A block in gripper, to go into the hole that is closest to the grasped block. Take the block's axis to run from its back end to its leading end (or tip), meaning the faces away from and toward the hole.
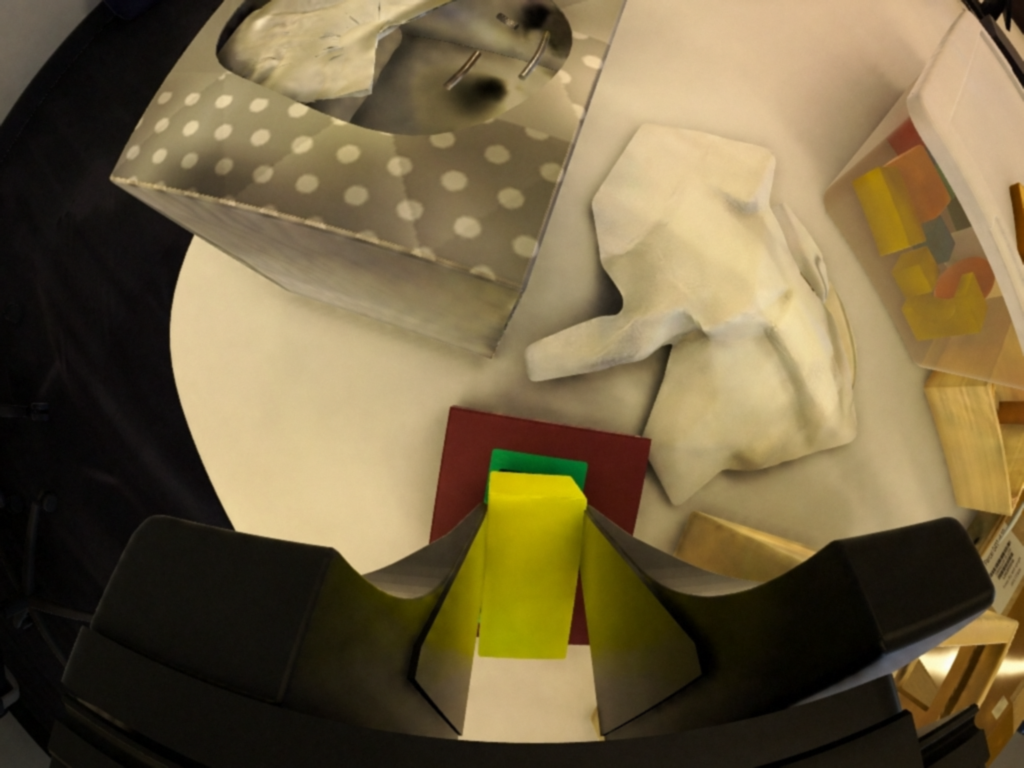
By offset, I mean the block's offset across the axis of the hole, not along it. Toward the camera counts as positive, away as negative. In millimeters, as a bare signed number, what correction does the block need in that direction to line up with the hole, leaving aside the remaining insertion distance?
-4
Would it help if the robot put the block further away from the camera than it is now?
Yes
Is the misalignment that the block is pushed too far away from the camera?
No
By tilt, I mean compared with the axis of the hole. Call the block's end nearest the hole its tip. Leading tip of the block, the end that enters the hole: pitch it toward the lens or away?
Away
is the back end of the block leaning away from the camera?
yes
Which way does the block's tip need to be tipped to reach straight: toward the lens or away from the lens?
Away from the lens, by 2°.
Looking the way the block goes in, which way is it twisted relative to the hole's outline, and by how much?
Counterclockwise, 5°
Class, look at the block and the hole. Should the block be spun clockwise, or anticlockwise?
clockwise
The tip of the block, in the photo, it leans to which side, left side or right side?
right
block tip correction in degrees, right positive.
-4
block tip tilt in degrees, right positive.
4
